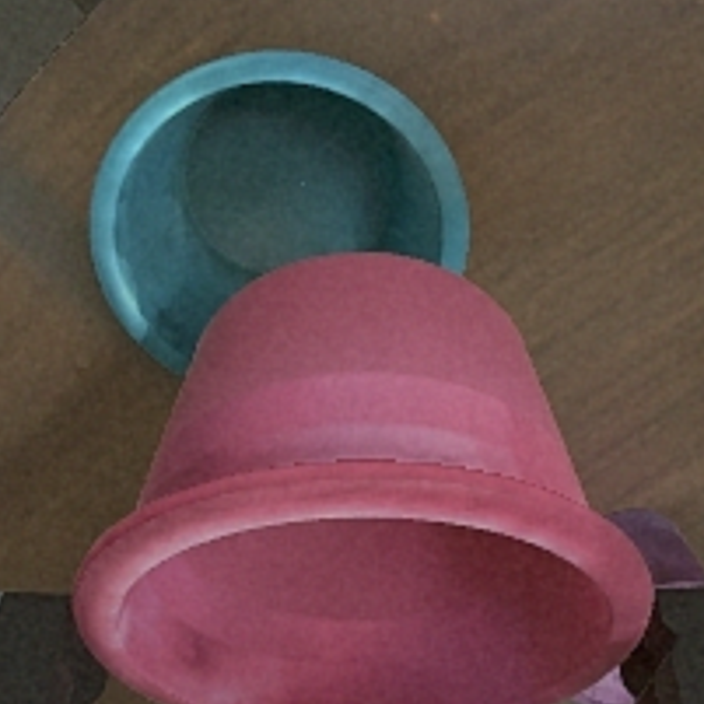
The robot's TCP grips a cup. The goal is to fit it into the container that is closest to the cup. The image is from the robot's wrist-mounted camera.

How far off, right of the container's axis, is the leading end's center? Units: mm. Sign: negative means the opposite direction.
17.0
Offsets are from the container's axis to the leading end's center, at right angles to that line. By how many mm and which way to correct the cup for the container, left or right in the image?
17.0 mm left
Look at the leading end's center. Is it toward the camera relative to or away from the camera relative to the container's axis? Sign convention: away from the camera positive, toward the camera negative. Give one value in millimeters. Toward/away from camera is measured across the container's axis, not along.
7.2
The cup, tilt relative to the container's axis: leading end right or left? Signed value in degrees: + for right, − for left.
-1
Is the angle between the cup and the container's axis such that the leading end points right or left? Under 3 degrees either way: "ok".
ok
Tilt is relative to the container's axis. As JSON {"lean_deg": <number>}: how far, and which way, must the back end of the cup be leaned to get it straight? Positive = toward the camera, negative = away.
{"lean_deg": 13}
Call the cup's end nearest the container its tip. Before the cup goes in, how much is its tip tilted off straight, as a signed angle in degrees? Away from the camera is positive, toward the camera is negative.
-13°
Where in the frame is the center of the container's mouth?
x=274, y=245
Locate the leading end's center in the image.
x=360, y=384
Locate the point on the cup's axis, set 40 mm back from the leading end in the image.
x=362, y=613
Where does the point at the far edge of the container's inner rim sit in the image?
x=266, y=385
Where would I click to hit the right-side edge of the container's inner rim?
x=440, y=261
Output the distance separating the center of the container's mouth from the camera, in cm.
14.9 cm
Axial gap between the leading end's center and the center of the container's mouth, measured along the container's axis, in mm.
36.6 mm
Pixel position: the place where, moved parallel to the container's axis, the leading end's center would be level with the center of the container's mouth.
x=358, y=286
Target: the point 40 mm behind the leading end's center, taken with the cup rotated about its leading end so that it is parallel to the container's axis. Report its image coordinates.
x=365, y=569
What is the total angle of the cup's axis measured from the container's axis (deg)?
13 degrees
